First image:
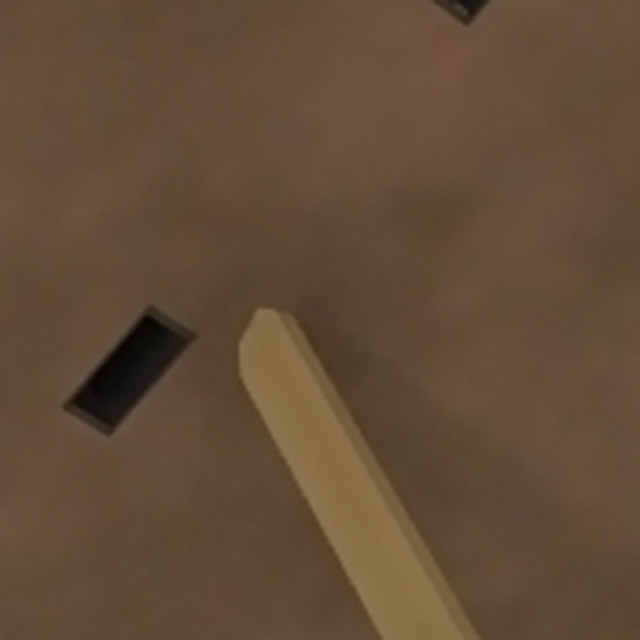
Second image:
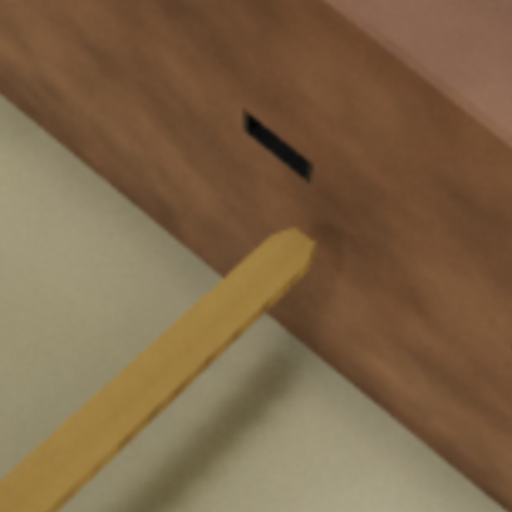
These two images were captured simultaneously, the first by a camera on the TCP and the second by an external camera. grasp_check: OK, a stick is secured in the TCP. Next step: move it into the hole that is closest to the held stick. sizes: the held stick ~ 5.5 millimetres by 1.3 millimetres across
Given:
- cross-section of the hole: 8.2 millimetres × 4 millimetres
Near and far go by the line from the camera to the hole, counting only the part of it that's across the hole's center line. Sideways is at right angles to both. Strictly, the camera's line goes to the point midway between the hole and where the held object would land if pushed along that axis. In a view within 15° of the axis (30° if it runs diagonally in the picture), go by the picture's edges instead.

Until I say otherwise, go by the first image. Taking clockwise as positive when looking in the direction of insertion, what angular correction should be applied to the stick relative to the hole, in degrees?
17°
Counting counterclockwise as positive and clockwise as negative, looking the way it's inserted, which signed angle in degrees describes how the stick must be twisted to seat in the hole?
-17°
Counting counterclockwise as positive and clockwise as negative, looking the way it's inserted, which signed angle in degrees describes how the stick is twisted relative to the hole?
17°
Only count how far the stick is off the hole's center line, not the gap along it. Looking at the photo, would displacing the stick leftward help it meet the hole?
Yes
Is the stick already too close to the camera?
Yes
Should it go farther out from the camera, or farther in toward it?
Farther out from the camera, 1.6 mm.
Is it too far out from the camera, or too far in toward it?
Too far in toward the camera, 1.6 mm.
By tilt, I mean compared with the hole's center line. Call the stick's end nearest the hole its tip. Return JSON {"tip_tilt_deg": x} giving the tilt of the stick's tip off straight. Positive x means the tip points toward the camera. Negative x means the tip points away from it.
{"tip_tilt_deg": 2}
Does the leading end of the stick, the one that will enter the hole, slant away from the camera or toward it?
toward
